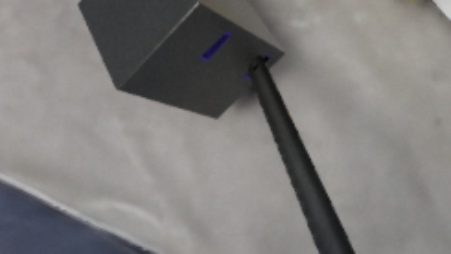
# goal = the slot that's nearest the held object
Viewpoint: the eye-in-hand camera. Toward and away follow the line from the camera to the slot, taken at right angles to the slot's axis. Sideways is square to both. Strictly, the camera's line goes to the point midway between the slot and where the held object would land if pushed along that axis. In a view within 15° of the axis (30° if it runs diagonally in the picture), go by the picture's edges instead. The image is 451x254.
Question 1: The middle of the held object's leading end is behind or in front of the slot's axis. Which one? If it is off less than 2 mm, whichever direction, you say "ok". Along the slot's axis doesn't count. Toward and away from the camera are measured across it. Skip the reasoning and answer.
in front

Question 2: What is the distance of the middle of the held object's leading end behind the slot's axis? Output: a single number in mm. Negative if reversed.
-9

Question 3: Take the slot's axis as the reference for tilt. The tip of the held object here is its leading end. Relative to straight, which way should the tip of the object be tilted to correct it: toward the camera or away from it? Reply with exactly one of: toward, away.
toward

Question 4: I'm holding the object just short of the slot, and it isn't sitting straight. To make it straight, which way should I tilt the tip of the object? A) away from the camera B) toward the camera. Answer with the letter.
B

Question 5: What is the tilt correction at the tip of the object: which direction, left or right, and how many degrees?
Left, 5.4°

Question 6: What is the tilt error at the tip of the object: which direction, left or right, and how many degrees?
Right, 5.4°

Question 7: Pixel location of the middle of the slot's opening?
(258, 67)

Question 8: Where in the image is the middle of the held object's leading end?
(253, 60)

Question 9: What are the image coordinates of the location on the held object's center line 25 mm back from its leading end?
(264, 86)

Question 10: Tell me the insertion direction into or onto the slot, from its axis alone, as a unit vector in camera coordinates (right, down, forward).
[-0.47, -0.71, 0.52]

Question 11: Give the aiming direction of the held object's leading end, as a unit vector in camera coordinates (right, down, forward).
[-0.20, -0.49, 0.85]

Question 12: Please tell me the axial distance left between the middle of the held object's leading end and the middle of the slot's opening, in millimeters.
1

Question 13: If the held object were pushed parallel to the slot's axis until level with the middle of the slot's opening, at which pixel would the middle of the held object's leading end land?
(252, 58)

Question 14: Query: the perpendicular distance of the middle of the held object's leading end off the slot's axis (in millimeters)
9

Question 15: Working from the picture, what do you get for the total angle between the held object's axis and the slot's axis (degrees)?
27.4
